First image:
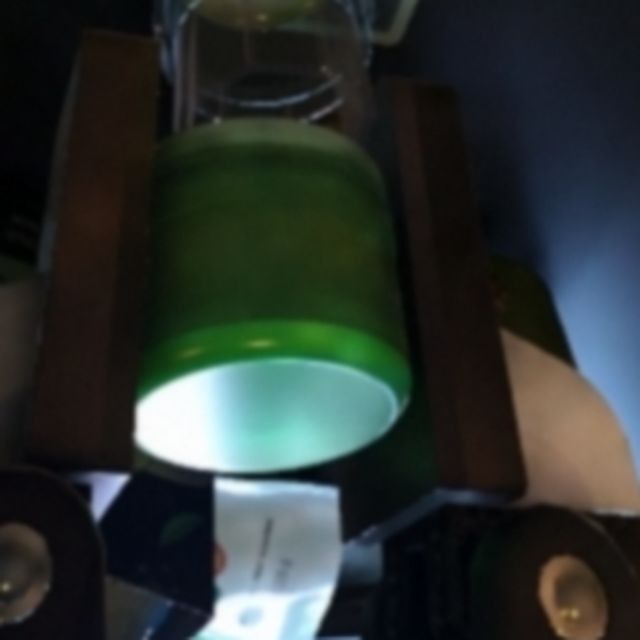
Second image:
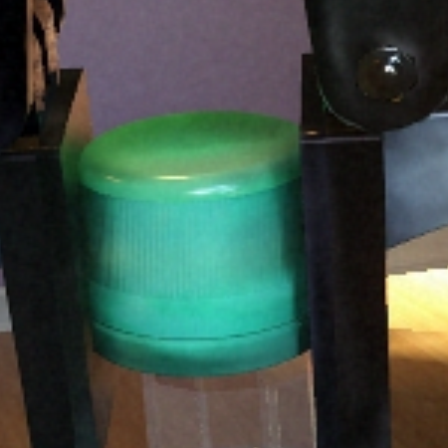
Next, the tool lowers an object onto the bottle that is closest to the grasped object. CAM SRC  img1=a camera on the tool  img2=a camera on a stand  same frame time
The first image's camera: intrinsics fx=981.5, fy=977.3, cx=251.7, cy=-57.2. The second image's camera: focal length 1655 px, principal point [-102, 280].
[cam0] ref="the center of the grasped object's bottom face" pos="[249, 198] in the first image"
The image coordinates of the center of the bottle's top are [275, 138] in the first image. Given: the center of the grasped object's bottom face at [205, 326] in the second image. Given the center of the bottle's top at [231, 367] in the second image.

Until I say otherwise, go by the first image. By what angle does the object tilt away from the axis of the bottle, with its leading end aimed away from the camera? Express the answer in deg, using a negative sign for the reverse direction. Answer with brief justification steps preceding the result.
If it were straight, the object would be seen about 48° from end-on
It's seen about 56° from end-on
Its back end leans 56 - 48 = 8° away from the camera, so its leading end points toward the camera
So: -8
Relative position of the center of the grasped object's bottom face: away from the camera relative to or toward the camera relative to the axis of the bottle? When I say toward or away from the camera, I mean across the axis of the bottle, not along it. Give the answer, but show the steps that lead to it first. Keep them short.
The first image: leading end at [249, 198], bottle at [275, 138]
The second image: leading end at [205, 326], bottle at [231, 367]
Let g be the gap along the axis, d the offset away from the first image's camera, and s the offset to the right in the first image
s ≈ -2.9 mm
In the first image it looks 5.4 mm out along the axis: 0.7 g + 0.71 d + 0.02 s = 5.4
In the second image it looks 4.5 mm out along the axis: 0.96 g - 0.28 d + 0.07 s = 4.5
Solving: g = 5.5 mm, d = 2.2 mm
So: Away
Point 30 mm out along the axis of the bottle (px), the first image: [303, 429]
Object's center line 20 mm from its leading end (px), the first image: [262, 412]
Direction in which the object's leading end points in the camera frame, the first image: [-0.05, -0.66, 0.74]
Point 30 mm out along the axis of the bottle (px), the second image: [206, 92]
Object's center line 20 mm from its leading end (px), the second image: [194, 147]
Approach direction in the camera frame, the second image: [0.13, 0.97, 0.22]
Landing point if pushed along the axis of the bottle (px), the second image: [209, 376]
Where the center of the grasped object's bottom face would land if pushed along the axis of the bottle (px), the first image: [246, 156]
